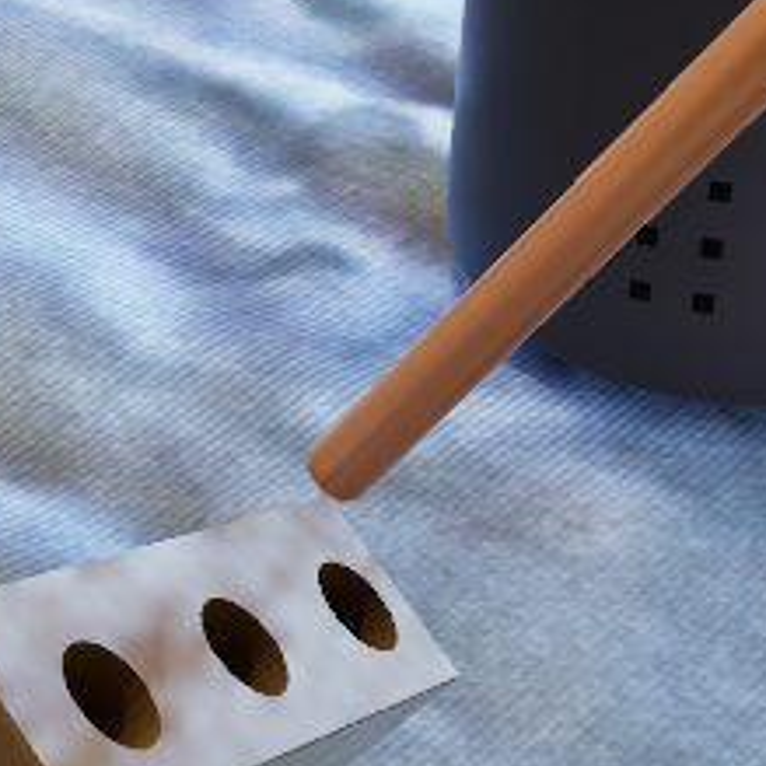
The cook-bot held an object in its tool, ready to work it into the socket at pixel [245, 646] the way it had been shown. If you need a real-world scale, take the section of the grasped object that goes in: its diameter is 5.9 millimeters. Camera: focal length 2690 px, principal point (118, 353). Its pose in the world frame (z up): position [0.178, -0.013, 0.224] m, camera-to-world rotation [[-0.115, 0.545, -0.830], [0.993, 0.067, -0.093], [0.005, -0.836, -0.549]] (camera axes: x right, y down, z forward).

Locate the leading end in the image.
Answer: (324, 485)

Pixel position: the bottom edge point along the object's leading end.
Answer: (348, 510)

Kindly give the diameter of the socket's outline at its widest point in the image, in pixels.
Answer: 121

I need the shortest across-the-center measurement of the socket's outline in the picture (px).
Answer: 56

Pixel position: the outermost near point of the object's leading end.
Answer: (315, 491)

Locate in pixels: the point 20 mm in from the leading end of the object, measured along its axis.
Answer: (497, 314)

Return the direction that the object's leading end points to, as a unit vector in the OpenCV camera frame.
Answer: [-0.66, 0.69, 0.30]

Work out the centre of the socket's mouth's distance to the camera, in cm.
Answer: 21.9 cm

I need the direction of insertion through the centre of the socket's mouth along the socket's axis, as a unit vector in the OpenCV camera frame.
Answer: [-0.65, 0.62, 0.44]

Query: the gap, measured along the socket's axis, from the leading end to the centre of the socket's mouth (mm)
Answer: 11.8

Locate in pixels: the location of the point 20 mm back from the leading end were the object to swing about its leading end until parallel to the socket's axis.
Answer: (500, 331)

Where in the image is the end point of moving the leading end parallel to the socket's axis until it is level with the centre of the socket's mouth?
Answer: (226, 570)

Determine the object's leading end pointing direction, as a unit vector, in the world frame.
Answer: [0.20, -0.64, -0.74]

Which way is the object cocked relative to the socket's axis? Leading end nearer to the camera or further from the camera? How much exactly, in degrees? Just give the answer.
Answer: 8.0° nearer

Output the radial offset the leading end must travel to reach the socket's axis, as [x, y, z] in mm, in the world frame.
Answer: [8.0, 2.2, -1.4]

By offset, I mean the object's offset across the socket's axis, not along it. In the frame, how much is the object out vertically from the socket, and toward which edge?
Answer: 5.7 mm, toward the top edge

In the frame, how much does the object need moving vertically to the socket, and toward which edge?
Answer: 5.7 mm, toward the bottom edge

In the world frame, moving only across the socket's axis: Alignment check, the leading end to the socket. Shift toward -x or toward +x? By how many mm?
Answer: 8.0 mm +x

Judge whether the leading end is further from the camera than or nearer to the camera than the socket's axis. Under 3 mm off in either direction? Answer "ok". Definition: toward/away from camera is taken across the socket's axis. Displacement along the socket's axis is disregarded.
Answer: further

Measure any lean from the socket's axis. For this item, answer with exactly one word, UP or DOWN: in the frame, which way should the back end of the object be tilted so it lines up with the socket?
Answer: DOWN

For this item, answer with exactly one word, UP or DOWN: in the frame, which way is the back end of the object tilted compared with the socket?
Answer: UP
